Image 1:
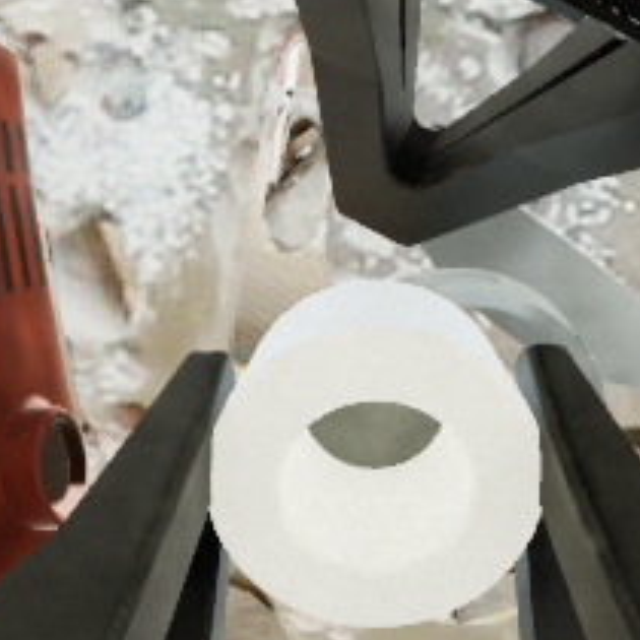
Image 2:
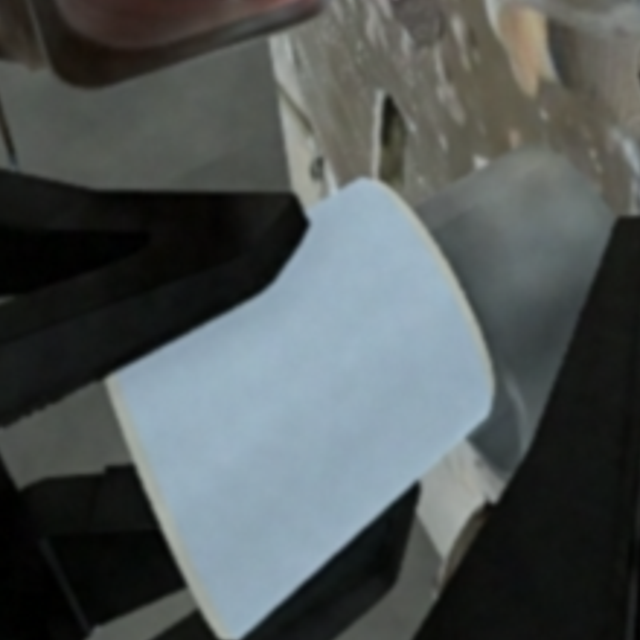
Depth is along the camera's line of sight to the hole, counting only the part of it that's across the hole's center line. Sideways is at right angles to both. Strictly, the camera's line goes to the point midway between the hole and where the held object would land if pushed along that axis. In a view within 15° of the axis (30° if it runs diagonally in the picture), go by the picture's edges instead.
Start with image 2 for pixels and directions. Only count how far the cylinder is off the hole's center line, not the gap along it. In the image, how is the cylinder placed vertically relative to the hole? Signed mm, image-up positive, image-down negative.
+8.6 mm
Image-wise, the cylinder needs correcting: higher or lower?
Lower
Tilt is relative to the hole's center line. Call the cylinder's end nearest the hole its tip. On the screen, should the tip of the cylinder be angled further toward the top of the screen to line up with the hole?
No
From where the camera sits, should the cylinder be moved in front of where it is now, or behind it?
behind
